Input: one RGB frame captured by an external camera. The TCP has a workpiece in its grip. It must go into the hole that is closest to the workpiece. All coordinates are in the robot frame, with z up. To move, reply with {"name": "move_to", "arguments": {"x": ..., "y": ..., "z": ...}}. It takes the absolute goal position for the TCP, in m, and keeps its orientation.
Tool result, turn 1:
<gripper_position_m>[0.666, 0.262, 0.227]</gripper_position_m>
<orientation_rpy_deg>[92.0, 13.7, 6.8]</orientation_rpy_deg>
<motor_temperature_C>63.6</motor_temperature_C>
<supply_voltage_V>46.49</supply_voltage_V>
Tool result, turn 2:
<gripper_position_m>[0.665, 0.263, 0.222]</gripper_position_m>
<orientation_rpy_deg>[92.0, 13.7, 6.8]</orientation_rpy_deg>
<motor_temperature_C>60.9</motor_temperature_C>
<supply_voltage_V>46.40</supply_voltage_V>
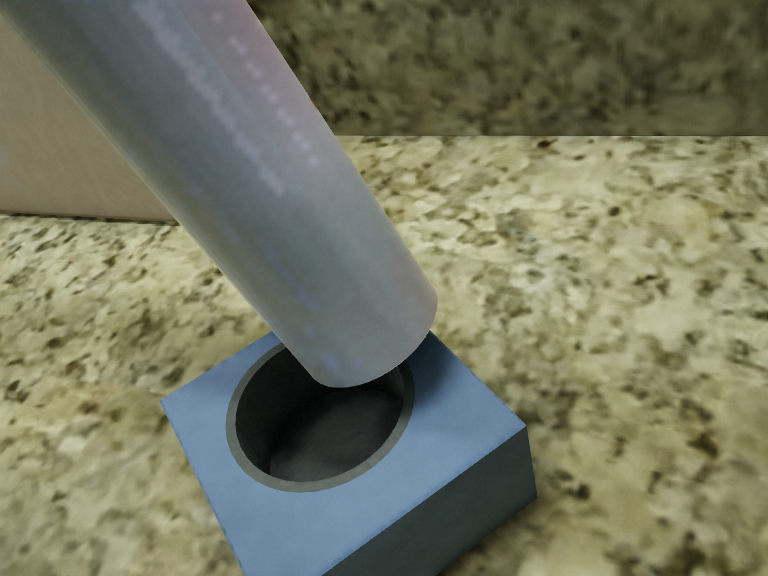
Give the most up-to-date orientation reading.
[92.0, 13.7, 6.8]

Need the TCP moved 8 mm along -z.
{"name": "move_to", "arguments": {"x": 0.665, "y": 0.263, "z": 0.214}}

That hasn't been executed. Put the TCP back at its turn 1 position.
{"name": "move_to", "arguments": {"x": 0.666, "y": 0.262, "z": 0.227}}
